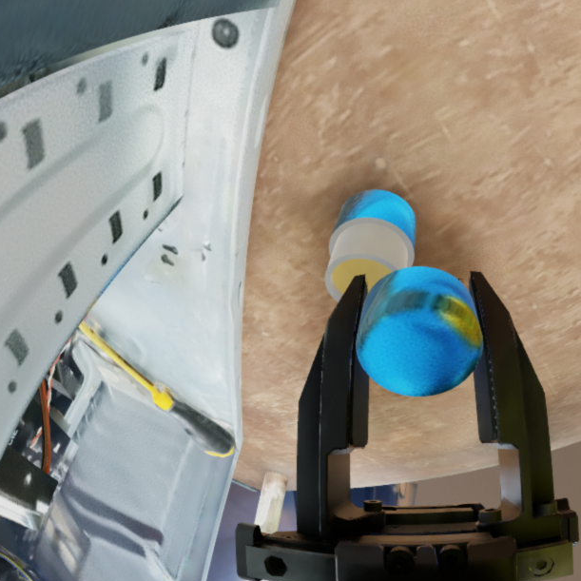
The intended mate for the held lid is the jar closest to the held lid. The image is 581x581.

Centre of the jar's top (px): (364,285)
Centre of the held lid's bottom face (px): (418,315)
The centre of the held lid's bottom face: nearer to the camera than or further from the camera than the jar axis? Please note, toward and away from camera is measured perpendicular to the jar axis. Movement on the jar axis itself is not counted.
Nearer
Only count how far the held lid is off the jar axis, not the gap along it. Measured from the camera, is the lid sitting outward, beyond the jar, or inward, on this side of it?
Inward
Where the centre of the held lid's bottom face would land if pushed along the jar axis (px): (420,282)
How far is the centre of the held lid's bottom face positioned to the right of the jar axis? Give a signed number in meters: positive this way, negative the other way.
0.018
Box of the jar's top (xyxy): [325, 254, 404, 312]
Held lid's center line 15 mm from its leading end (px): (419,345)
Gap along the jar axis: 0.014 m
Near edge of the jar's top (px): (366,253)
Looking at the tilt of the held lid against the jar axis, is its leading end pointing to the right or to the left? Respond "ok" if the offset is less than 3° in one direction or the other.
ok
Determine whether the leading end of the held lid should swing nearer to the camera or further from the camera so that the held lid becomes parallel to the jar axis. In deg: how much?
Nearer, 15°
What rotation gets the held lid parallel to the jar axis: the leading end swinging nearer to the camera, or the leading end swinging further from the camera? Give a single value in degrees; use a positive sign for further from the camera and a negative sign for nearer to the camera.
-15
